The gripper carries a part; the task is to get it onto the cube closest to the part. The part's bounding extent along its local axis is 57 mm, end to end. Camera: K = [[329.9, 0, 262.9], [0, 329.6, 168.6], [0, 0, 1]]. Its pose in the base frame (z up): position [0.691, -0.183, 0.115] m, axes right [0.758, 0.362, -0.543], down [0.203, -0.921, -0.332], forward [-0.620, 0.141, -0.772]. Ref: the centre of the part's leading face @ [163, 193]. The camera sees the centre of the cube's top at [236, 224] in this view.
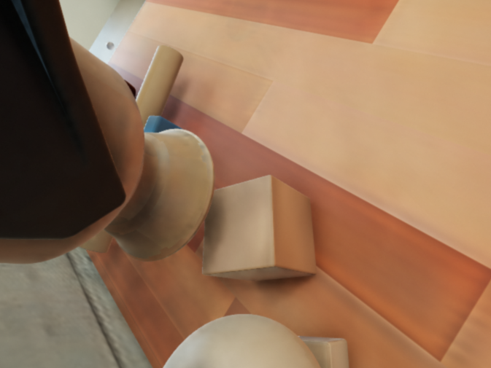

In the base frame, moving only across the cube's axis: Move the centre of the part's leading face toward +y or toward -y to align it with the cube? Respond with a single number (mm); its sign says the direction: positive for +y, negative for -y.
-1.1
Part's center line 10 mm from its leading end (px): [137, 184]
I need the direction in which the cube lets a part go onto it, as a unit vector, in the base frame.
[0.00, 0.00, -1.00]
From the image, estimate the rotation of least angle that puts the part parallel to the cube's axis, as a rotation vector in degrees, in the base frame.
[0, -5, 0]
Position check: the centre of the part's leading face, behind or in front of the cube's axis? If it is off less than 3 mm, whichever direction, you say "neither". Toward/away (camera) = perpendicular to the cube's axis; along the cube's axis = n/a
Behind
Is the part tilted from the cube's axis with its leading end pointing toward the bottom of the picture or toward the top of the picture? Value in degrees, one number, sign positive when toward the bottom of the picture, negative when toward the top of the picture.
0
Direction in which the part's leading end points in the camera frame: [0.47, 0.31, 0.82]
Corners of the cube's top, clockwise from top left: [205, 190], [271, 173], [274, 267], [200, 274]
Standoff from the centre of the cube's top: 19.9 mm
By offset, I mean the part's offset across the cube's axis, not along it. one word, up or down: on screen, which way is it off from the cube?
up
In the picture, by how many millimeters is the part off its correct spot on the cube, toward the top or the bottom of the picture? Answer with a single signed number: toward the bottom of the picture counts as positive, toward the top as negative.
-1.9 mm
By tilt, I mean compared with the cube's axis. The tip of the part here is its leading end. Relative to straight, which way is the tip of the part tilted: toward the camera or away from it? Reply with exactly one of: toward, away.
away
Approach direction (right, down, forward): [0.54, 0.33, 0.77]
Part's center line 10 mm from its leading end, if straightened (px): [136, 183]
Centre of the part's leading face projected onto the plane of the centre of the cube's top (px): [206, 208]
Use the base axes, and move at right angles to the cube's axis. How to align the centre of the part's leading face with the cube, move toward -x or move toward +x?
+x
